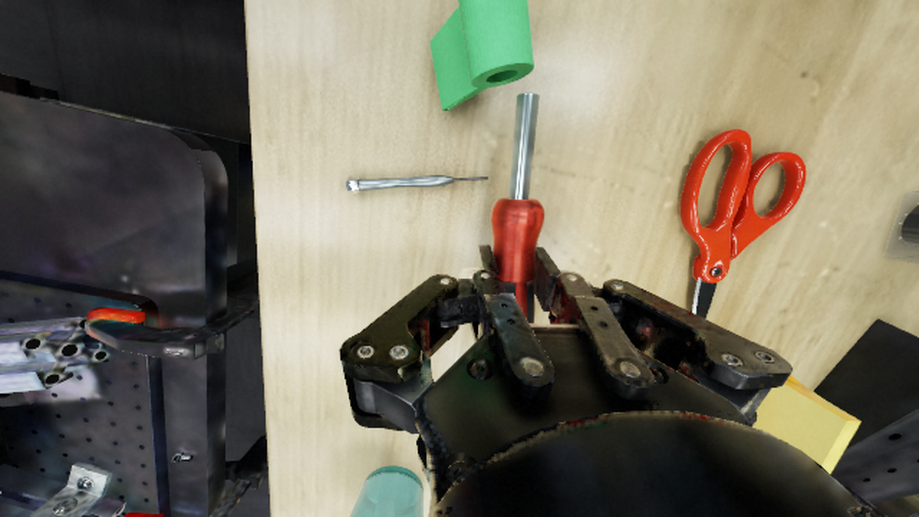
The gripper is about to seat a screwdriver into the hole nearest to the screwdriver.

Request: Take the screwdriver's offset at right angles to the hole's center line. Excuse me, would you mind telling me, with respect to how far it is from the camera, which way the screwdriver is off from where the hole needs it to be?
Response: Too far from the camera

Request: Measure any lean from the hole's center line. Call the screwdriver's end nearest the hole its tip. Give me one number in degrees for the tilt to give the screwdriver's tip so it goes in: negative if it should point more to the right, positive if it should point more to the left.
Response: +12°

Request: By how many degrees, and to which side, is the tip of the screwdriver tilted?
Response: 12° to the right

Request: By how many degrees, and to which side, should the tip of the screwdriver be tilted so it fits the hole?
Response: 12° to the left

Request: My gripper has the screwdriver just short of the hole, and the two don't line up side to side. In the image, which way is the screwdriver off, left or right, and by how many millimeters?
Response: Right, 11.0 mm

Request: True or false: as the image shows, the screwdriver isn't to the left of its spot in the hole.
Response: True
